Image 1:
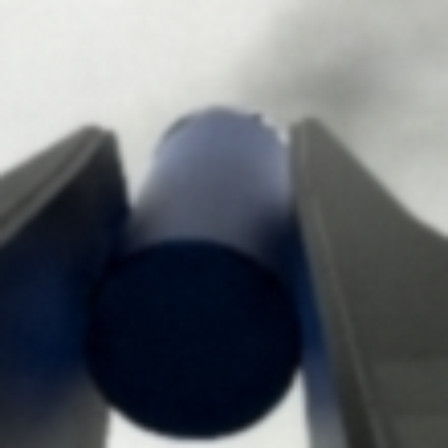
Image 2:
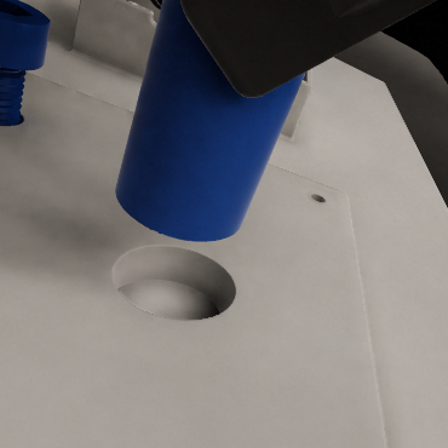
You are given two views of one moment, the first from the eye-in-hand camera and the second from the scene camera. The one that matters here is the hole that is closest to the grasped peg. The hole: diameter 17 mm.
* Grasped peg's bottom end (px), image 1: (225, 181)
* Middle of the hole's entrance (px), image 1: (224, 175)
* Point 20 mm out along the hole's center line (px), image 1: (225, 224)
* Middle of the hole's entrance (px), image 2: (178, 279)
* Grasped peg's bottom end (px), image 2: (182, 205)
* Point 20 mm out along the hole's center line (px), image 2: (216, 168)
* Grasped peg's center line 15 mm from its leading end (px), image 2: (215, 109)
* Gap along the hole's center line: 13.8 mm
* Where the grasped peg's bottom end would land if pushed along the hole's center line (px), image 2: (158, 282)
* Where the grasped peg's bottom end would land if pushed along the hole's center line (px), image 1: (224, 151)
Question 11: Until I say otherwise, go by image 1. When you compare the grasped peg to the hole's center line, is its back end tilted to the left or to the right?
Left
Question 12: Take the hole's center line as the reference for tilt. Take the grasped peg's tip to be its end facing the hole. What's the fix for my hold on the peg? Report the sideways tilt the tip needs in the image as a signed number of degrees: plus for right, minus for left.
-3.4°
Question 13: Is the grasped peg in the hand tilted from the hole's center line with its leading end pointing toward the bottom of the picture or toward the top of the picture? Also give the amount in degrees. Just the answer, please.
Down, 1.2°
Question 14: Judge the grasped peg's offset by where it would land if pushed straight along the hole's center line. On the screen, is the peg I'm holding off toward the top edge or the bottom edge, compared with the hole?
top
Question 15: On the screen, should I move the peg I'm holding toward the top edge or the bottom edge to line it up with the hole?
bottom
